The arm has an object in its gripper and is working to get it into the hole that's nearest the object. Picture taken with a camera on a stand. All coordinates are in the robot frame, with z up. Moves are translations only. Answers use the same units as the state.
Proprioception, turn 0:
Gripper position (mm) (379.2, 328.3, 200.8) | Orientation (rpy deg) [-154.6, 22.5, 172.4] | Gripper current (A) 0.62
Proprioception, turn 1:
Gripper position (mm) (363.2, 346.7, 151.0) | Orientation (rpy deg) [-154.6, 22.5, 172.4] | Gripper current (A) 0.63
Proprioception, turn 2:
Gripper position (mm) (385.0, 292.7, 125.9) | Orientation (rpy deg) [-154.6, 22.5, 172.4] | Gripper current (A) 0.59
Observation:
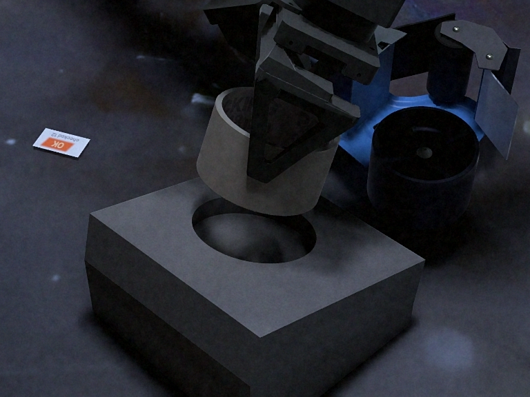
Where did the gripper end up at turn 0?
(379.2, 328.3, 200.8)

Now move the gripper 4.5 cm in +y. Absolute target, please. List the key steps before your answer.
Now at (385.0, 292.7, 125.9)
Move by (0.0, 45.0, 0.0)
x: 385.0 + 0.0 = 385.0
y: 292.7 + 45.0 = 337.7
z: 125.9 + 0.0 = 125.9
Answer: (385.0, 337.7, 125.9)
